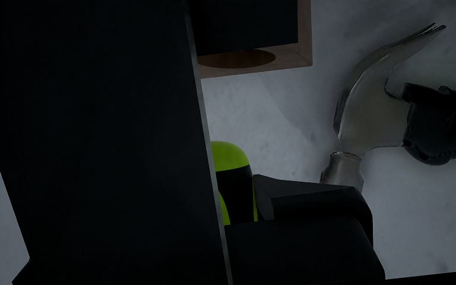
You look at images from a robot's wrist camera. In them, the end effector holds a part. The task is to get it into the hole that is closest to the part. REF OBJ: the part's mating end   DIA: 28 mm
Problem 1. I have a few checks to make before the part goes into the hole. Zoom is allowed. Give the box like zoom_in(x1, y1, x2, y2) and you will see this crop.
zoom_in(90, 30, 300, 240)
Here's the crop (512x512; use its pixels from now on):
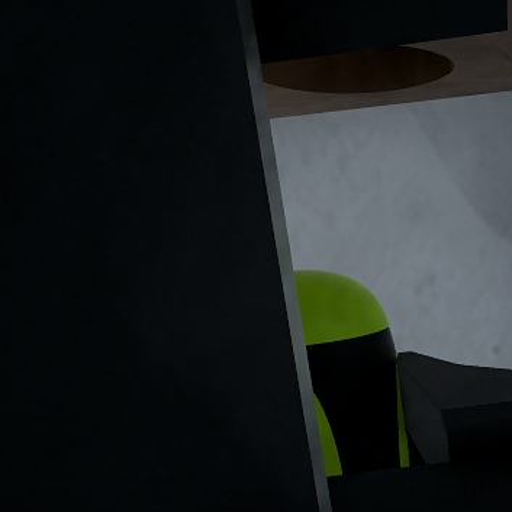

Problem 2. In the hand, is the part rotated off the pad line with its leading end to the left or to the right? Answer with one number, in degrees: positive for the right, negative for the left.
1

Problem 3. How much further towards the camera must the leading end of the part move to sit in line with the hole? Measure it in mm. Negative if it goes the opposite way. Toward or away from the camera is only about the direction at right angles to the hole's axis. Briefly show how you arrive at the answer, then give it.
Leading end at [296, 270], hole at [353, 70]
Gap along the axis ≈ 28.7 mm
Pushed straight in, it lands at [293, 78]
Its miss has a component of 6.6 px further from the camera
Scale that way ≈ 1.66 px/mm
Offset = 6.6 / 1.66 = 4.0 mm
So: 4.0

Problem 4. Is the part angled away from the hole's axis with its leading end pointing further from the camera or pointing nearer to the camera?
nearer

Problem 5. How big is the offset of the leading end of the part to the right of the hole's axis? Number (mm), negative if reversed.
-8.9

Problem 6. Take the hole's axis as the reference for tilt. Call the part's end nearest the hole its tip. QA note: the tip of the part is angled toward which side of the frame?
Left

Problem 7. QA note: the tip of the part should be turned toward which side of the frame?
Right
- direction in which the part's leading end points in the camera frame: [-0.11, -0.99, -0.08]
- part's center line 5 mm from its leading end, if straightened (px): [297, 303]
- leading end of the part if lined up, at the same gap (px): [357, 266]
